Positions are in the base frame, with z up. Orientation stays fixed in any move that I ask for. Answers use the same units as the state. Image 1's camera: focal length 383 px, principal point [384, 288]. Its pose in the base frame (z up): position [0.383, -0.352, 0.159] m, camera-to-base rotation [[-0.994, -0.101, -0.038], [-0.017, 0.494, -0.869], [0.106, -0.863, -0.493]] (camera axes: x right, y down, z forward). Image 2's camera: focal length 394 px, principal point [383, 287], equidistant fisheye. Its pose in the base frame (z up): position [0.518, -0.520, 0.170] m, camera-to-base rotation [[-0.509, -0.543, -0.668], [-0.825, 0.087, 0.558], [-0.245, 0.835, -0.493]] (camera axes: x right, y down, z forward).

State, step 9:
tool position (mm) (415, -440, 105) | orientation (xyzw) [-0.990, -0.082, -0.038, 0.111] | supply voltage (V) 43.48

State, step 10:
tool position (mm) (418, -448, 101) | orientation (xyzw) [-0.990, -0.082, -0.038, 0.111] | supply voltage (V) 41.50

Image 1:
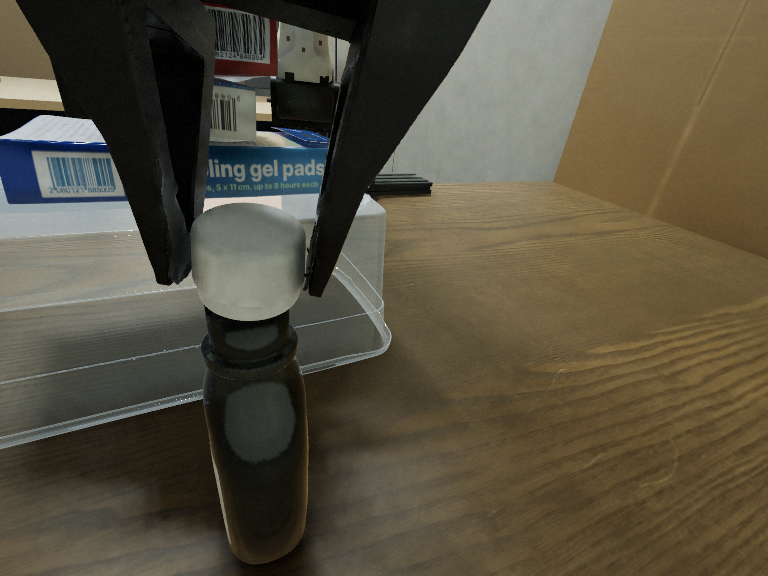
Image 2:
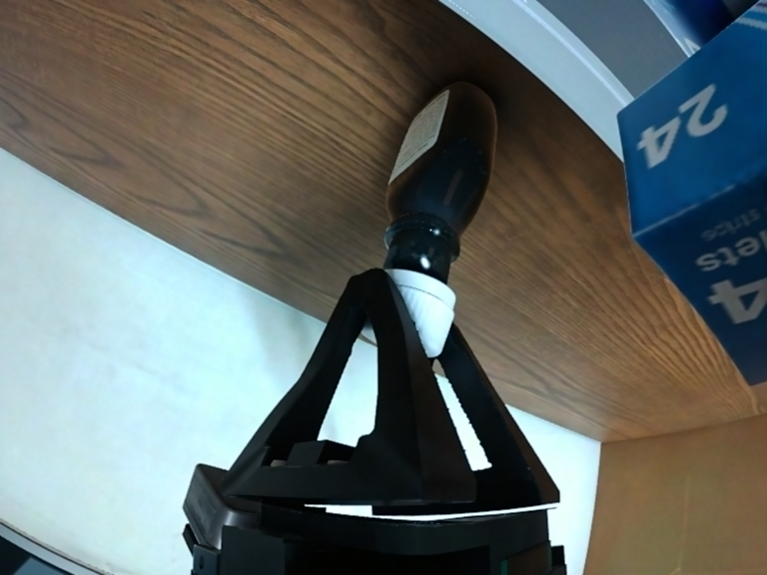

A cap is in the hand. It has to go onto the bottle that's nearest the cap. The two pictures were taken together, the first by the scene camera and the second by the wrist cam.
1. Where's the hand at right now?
(418, -448, 101)

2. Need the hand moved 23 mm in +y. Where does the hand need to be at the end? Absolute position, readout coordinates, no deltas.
(418, -425, 101)

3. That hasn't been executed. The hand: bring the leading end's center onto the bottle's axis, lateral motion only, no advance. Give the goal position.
(419, -446, 101)
